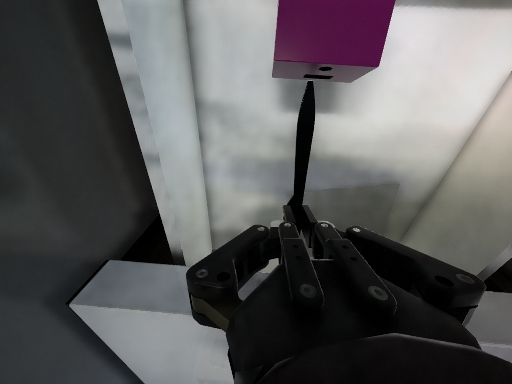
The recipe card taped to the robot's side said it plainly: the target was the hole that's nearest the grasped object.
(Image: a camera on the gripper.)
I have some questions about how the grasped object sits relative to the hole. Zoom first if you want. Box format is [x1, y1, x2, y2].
[260, 40, 360, 140]
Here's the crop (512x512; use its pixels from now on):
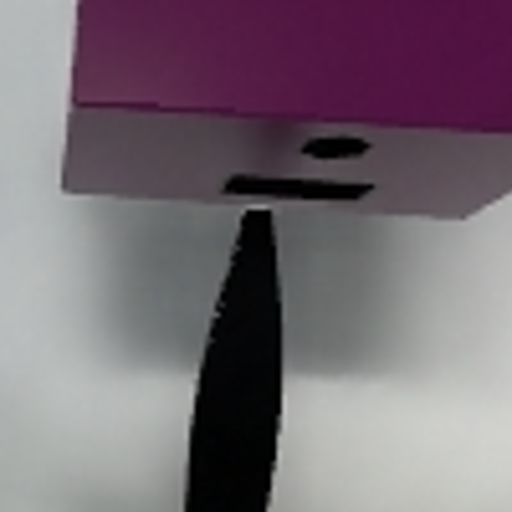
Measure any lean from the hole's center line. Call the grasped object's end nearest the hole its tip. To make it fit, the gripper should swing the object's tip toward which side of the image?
Right
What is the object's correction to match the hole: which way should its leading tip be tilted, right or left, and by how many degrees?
Right, 3 degrees
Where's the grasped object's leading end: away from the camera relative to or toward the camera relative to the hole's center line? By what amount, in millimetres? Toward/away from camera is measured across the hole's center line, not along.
Can't tell exactly from this view: probably between 1 mm toward and 9 mm away. A closer look or another angle would help.
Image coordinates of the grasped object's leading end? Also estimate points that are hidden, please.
[258, 211]
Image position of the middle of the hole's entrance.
[295, 189]
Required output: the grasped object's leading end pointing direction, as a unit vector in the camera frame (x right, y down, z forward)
[0.01, -0.94, -0.34]
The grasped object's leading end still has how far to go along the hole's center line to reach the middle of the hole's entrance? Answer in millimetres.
2 mm
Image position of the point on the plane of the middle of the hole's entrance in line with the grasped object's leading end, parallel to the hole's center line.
[260, 192]
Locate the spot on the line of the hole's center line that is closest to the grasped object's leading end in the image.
[292, 207]
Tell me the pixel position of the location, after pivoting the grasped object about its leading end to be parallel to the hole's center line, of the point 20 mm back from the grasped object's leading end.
[235, 365]
